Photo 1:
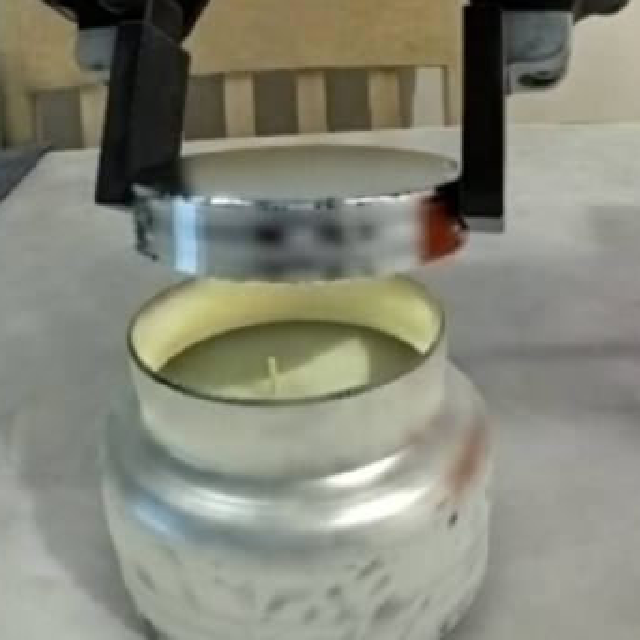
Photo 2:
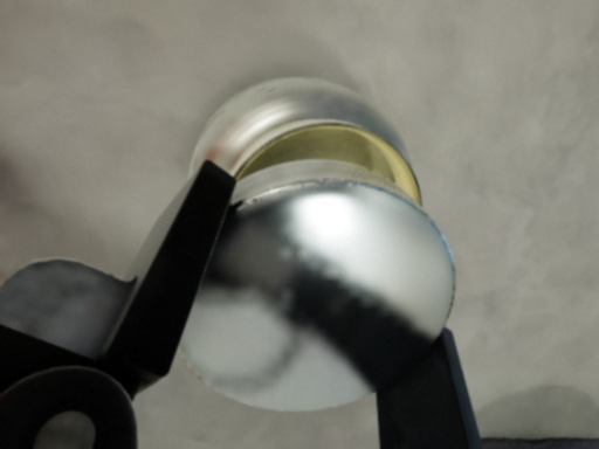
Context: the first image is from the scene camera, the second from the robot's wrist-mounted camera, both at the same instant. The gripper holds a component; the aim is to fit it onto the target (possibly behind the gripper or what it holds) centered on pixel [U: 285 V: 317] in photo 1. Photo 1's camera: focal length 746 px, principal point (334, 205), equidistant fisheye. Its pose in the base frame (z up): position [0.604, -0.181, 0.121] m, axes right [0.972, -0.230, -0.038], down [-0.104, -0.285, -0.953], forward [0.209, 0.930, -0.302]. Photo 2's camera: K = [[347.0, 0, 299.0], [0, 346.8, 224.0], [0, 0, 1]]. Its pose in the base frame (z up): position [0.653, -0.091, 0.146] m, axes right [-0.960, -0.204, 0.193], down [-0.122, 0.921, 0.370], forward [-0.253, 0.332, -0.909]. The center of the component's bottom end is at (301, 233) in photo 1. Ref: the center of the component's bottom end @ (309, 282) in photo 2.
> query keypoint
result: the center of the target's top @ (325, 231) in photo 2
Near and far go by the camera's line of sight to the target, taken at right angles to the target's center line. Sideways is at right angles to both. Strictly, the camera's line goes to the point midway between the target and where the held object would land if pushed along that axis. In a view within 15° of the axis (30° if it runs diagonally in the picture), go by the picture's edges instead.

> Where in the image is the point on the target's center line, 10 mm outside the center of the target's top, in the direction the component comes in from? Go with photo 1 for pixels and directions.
(282, 267)

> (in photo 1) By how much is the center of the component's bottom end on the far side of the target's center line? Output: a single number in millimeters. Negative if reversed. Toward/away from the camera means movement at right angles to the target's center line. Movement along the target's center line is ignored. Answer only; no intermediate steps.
+10

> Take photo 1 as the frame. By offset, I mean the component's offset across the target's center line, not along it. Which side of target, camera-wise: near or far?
Far.

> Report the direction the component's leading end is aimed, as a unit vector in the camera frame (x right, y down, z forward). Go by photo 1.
[0.02, 0.98, 0.21]

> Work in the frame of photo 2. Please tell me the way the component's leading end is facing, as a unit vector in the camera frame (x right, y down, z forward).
[-0.14, -0.44, 0.89]

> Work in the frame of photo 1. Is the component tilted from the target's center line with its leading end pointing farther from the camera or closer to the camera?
Closer

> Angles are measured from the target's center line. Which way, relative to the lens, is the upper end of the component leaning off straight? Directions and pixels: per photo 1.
Away from the lens

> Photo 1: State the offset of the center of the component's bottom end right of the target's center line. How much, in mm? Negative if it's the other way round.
+4

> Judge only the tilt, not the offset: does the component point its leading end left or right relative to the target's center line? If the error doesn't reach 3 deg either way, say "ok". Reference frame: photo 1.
ok

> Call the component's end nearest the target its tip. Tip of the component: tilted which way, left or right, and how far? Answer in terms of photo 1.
2° to the left

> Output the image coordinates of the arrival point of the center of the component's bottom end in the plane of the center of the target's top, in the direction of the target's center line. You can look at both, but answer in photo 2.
(299, 259)

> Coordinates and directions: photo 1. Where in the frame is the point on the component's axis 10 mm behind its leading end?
(299, 181)

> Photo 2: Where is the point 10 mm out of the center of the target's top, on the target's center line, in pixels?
(335, 246)

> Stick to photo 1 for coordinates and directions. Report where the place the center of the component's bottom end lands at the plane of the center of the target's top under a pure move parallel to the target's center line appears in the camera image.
(304, 294)

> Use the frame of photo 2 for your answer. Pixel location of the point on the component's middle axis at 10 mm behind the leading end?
(316, 308)

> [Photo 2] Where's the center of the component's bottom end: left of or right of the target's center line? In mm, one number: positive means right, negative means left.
-10

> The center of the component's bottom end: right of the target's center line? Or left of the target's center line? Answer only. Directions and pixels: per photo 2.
Left
